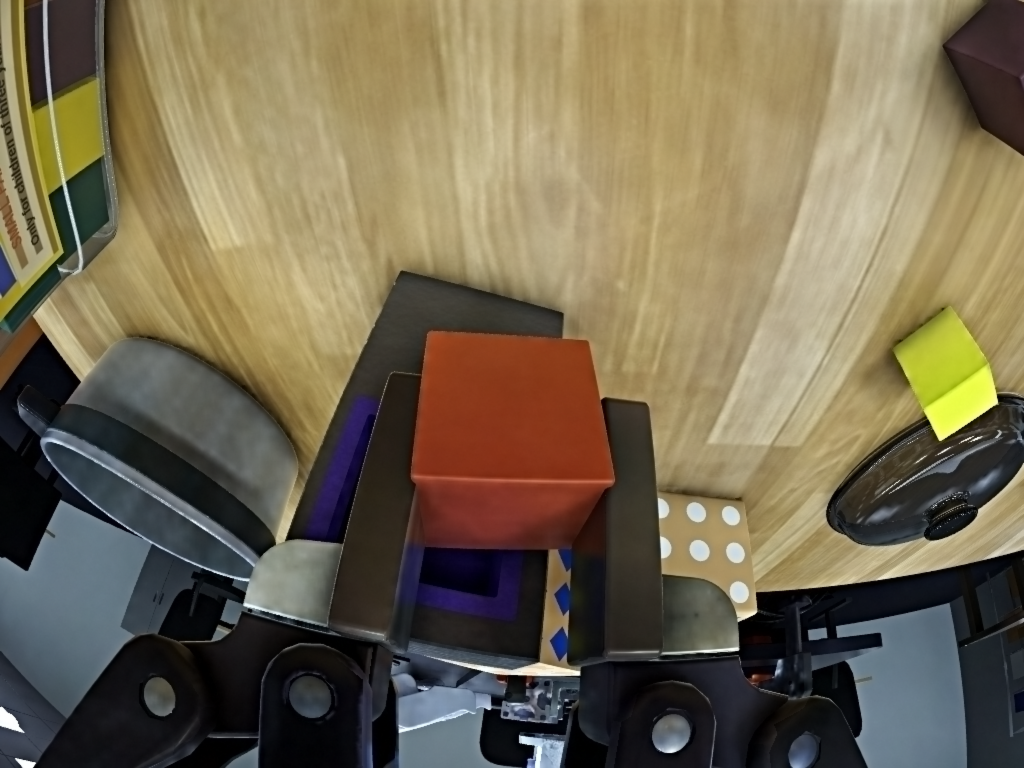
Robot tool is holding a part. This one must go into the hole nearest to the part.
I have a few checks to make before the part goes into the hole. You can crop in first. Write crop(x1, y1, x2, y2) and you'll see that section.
crop(190, 220, 650, 680)
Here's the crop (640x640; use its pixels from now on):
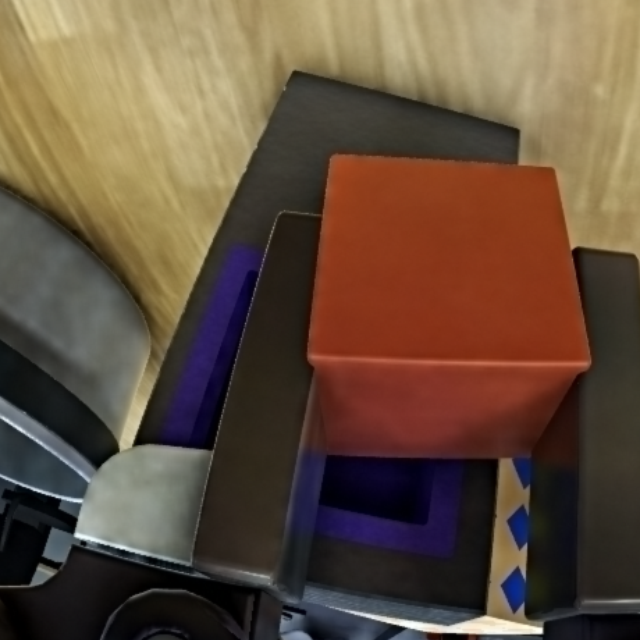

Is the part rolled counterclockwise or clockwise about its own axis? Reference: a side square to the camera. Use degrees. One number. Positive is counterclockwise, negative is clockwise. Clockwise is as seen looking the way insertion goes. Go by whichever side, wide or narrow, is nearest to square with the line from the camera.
+10

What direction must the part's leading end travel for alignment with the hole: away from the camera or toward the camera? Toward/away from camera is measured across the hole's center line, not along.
toward

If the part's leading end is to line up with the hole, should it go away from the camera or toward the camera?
toward

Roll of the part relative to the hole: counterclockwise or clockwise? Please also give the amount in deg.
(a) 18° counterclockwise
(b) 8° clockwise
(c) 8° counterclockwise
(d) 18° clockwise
c

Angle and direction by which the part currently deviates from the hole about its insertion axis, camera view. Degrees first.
8° counterclockwise

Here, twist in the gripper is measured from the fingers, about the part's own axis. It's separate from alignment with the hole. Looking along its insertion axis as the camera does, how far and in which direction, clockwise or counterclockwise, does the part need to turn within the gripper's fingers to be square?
It needs to turn 6° clockwise in the fingers.

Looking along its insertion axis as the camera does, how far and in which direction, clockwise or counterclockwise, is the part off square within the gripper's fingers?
It's 6° counterclockwise off square in the fingers.

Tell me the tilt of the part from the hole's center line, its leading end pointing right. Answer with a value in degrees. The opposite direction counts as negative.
+8

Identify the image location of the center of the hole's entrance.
[328, 390]

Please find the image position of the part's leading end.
[426, 367]

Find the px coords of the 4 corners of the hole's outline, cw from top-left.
[248, 269], [454, 320], [427, 526], [180, 467]

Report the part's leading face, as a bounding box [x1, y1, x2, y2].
[322, 283, 531, 459]

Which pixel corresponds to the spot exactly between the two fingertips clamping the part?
[449, 289]

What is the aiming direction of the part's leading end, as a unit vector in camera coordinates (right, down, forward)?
[-0.11, 0.64, 0.76]

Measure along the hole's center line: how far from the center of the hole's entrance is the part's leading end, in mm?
2.4 mm

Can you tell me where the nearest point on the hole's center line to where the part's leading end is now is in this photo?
[329, 382]

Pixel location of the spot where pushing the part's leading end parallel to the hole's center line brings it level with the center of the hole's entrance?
[422, 375]
